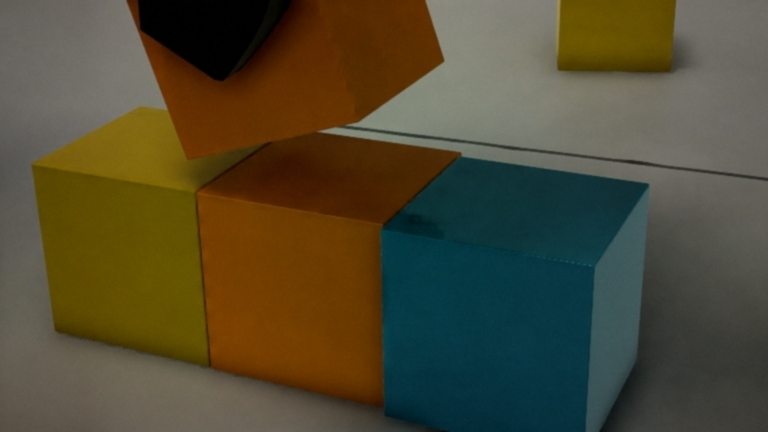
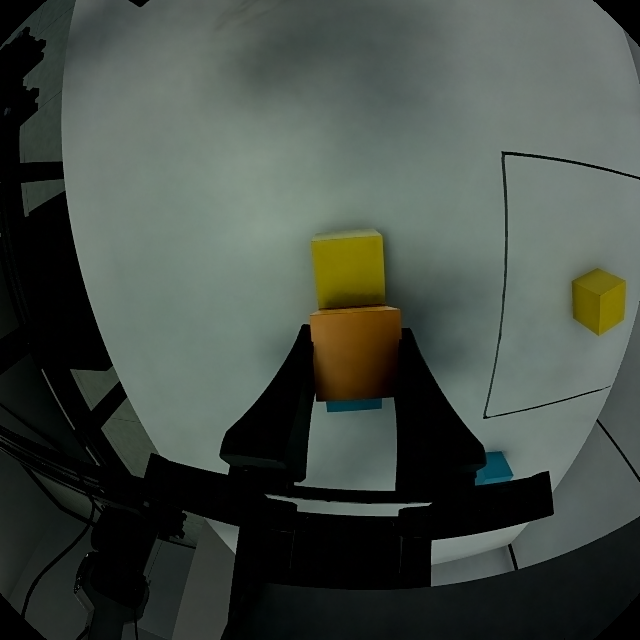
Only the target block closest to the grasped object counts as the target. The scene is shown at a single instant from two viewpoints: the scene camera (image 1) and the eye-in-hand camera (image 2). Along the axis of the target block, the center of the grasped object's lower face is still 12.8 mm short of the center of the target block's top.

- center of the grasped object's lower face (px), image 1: [319, 110]
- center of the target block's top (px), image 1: [333, 171]
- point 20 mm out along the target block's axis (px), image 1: [330, 76]
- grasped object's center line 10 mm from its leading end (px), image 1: [302, 62]
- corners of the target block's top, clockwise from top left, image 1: [194, 192], [292, 127], [463, 151], [384, 224]
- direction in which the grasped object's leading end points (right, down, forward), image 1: [0.31, 0.92, 0.25]
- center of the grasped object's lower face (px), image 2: [354, 343]
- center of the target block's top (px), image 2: [354, 336]
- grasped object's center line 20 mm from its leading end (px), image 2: [356, 349]
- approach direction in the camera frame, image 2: [0.05, -0.40, 0.91]
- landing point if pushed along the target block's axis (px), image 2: [353, 333]
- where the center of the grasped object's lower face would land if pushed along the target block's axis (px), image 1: [321, 170]
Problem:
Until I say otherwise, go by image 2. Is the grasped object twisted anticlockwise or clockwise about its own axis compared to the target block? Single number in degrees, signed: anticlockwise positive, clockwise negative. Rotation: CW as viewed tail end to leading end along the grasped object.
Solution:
-1
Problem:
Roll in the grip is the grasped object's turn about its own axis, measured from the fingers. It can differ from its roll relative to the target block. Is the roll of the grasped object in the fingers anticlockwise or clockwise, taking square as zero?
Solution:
anticlockwise
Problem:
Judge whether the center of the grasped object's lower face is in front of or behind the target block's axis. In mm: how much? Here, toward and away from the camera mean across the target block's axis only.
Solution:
2.6 mm in front
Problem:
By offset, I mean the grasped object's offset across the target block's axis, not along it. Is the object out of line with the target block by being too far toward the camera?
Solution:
Yes
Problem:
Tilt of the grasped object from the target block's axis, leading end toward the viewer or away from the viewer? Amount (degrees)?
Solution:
19° away
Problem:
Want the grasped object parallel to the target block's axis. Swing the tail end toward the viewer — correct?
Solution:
no
